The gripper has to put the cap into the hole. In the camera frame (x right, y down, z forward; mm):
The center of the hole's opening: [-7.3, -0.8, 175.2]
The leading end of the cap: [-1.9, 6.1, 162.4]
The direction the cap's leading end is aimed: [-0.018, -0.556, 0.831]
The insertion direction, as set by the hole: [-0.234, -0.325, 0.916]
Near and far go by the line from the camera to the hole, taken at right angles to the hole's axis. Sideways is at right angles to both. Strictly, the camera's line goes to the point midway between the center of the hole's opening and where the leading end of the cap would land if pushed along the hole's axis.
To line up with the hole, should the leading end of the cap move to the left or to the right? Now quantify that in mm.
Left, 0.5 mm
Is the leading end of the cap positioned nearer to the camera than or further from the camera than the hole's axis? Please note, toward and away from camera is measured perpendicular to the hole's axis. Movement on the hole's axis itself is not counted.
Further
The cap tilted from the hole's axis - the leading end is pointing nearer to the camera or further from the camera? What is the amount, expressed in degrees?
Nearer, 6.8°
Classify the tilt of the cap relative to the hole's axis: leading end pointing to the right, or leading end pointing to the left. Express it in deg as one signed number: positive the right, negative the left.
+17.6
